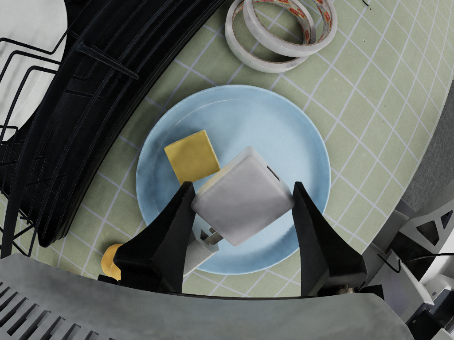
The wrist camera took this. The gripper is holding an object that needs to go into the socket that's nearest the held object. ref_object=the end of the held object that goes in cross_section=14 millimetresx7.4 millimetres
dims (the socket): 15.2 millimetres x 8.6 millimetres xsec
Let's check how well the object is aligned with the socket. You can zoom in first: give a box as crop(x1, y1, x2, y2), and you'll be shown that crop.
crop(170, 170, 270, 270)
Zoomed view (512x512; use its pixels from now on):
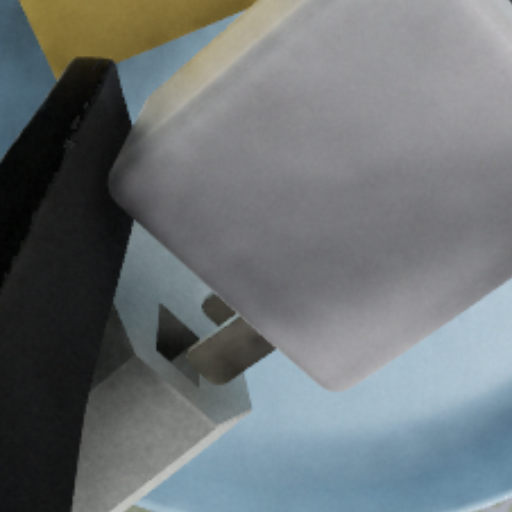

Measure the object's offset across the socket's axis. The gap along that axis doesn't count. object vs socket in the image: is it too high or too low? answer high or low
low

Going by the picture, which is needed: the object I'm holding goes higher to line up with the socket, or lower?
higher

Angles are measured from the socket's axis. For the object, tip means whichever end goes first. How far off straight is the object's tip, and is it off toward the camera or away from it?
13°, away from the camera

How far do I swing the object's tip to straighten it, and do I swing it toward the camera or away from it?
13°, toward the camera

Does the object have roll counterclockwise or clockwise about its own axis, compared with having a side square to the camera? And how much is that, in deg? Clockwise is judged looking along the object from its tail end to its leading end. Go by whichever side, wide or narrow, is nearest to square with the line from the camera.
counterclockwise, 23°

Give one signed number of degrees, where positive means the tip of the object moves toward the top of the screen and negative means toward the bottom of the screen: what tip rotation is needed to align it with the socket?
-4

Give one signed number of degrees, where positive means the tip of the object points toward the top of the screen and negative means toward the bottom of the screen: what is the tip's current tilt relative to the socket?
4
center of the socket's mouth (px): (178, 343)
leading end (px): (207, 344)
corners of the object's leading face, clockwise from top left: (198, 302), (231, 332), (217, 389), (181, 358)
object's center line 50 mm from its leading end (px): (474, 147)
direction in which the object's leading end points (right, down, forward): [-0.72, 0.62, 0.31]
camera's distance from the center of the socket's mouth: 17.0 cm
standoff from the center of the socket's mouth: 3 mm
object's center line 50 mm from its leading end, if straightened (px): (467, 120)
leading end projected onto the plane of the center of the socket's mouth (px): (194, 355)
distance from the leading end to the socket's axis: 3 mm
